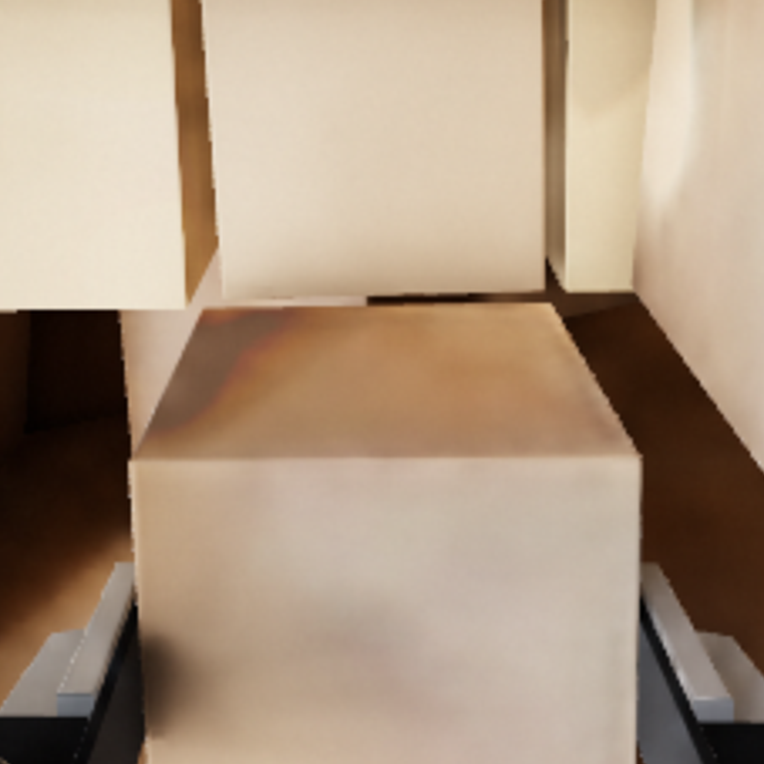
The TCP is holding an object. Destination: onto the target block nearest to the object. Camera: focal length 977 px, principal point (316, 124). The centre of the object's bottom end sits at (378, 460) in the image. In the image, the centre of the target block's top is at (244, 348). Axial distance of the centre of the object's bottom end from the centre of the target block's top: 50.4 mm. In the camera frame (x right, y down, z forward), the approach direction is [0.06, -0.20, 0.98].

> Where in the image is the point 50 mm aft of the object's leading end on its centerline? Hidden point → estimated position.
(385, 653)
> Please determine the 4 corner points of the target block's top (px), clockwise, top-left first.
(111, 237), (366, 231), (374, 455), (130, 457)
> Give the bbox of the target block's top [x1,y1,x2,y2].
[111, 231, 374, 457]
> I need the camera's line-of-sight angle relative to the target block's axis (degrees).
25°
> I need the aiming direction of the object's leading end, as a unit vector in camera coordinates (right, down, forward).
[0.04, -0.15, 0.99]
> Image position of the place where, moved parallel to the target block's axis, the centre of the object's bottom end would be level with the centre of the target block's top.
(378, 342)
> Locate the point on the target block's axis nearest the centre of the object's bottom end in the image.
(207, 466)
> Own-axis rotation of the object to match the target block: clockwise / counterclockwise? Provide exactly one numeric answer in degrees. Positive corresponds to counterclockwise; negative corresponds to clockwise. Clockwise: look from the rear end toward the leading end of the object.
1
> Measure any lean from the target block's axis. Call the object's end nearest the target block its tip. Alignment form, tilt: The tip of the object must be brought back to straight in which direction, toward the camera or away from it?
The tip must be brought back 3° toward the camera.
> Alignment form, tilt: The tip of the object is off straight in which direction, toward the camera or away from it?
The tip is off straight by 3° away from the camera.
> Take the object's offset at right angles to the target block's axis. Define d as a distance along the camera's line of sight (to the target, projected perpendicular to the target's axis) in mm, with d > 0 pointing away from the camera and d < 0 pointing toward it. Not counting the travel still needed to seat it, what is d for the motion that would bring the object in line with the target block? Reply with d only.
7
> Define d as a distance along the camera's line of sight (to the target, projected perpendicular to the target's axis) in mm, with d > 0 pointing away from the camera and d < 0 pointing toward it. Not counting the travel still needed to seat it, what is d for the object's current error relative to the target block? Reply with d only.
-7
